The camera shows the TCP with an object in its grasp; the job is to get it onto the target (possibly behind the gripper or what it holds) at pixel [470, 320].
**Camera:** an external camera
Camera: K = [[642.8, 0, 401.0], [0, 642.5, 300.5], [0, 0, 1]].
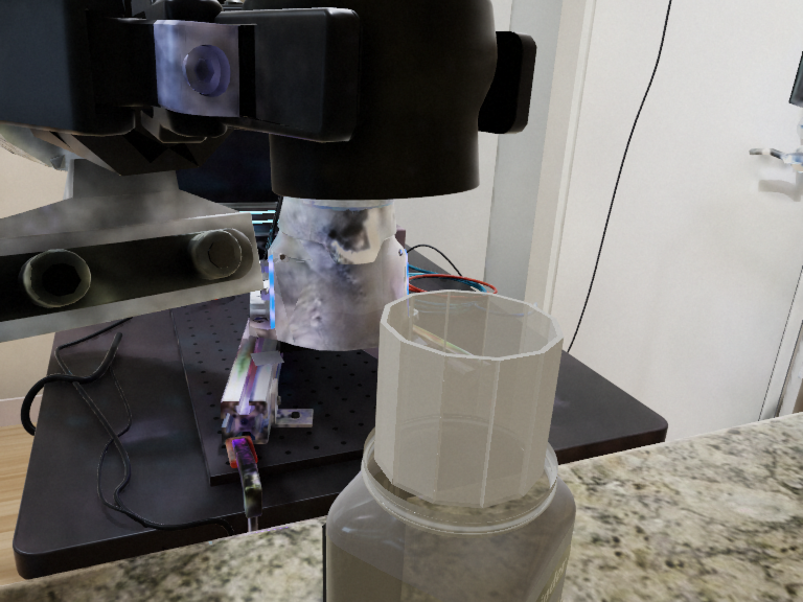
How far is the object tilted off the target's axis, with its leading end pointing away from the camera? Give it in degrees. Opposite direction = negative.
-4

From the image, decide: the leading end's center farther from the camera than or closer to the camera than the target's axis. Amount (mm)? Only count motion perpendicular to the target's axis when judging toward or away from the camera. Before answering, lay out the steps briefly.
Leading end at [376, 188], target at [470, 320]
Gap along the axis ≈ 27.0 mm
Pushed straight on, it lands at [372, 298]
Its miss has a component of 14.8 px farther from the camera
Scale that way ≈ 1.53 px/mm
Offset = 14.8 / 1.53 = 9.7 mm
Answer: farther, 9.7 mm

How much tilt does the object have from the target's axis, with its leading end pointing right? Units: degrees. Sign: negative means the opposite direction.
4

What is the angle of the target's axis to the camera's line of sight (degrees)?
68 deg

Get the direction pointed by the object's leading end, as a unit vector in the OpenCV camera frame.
[0.01, 0.96, 0.28]

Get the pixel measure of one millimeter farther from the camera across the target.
1.7

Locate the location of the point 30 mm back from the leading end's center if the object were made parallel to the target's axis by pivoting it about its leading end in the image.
[382, 47]

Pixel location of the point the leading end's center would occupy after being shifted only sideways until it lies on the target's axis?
[482, 203]
